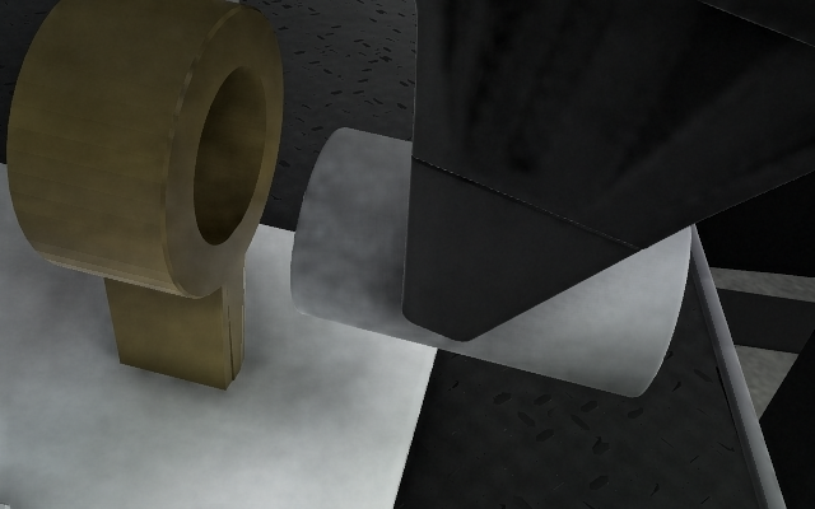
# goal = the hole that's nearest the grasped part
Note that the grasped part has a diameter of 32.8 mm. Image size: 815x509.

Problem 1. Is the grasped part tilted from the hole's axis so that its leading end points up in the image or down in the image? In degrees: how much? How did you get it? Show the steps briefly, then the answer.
Leading end at (319,220)
50 mm back along its center line: (606,288)
If it were straight, that would be at (606,285)
The difference has a component of 2.5 px down in the image
At about 6.0 px/mm, that's 2.5 / 6.0 = 0.4 mm
Its back end leans asin(0.4 / 50) = 0° that way
Final answer: 0°
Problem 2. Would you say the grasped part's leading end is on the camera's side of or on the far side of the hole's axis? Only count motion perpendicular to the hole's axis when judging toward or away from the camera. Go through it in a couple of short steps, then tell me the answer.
Leading end at (319,220), hole at (233,157)
Gap along the axis ≈ 20.8 mm
Pushed straight in, it lands at (207,194)
Its miss has a component of 18.2 px towards the camera
Scale that way ≈ 2.01 px/mm
Offset = 18.2 / 2.01 = 9.1 mm
Final answer: Camera's side
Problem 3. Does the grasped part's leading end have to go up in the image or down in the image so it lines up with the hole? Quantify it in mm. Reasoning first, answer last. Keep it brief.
Leading end at (319,220), hole at (233,157)
Gap along the axis ≈ 20.8 mm
Pushed straight in, it lands at (207,194)
Its miss has a component of 42.0 px down in the image
Scale that way ≈ 5.49 px/mm
Offset = 42.0 / 5.49 = 7.7 mm
Final answer: Up, 7.7 mm
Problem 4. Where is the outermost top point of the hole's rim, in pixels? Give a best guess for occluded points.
(252,67)
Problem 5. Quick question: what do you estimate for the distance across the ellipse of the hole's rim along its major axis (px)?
182 px
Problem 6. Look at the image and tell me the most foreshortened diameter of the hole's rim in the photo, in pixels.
65 px
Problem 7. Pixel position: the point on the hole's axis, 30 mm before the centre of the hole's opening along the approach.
(387,191)
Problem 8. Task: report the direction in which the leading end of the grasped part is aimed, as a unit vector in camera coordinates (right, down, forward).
[-0.97, -0.23, 0.11]
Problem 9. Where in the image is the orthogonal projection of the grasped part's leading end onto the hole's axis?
(339,180)
